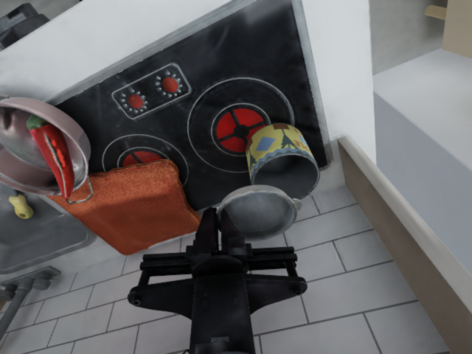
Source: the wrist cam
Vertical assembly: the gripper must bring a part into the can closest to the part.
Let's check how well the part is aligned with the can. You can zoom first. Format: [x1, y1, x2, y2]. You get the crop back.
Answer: [140, 100, 390, 350]
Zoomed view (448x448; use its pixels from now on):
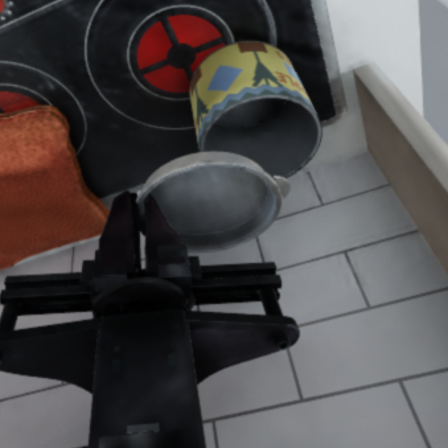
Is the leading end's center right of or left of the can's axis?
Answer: Left
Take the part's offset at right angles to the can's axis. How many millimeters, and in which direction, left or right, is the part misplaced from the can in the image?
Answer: 31.4 mm, left
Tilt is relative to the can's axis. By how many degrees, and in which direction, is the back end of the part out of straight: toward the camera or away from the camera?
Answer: 3°, away from the camera
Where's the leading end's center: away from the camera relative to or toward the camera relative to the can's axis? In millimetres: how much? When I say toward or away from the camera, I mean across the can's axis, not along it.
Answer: 8.9 mm toward
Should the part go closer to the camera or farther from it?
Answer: Farther
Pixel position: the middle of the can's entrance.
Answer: (260, 144)
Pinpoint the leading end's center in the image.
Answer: (205, 195)
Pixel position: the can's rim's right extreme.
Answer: (318, 131)
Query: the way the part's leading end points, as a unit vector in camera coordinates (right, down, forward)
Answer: [-0.07, -0.69, 0.72]
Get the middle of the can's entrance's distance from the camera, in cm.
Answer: 23.1 cm
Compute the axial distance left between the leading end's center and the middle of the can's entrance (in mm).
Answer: 33.0
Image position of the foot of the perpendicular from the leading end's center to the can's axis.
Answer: (276, 193)
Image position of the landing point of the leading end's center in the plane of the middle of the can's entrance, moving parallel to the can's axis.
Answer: (197, 146)
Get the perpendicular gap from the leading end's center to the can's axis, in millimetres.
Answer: 32.6
